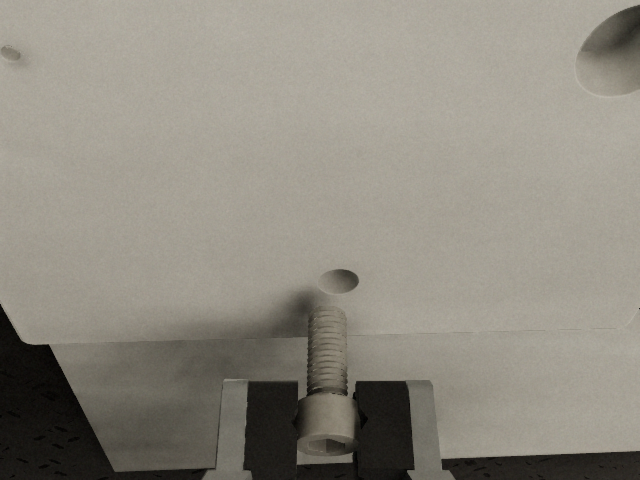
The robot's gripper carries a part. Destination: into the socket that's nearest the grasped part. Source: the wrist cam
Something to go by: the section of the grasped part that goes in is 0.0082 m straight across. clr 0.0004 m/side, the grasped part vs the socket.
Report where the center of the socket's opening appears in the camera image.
(338, 282)
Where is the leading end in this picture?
(327, 315)
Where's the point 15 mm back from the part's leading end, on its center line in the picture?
(327, 380)
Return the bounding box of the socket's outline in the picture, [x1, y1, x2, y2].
[318, 270, 358, 294]
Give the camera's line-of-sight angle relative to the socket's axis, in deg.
53
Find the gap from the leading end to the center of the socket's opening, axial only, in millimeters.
8.5
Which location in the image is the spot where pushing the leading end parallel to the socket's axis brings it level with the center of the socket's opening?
(325, 283)
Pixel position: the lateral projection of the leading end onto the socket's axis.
(341, 314)
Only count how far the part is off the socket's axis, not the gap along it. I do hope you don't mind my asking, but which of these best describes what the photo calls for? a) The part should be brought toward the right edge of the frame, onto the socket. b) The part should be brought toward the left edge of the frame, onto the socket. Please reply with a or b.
a
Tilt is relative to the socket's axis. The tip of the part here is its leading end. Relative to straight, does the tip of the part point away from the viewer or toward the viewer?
toward
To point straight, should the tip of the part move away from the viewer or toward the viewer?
away
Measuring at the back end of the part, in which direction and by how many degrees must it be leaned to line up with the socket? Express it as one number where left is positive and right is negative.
-4°
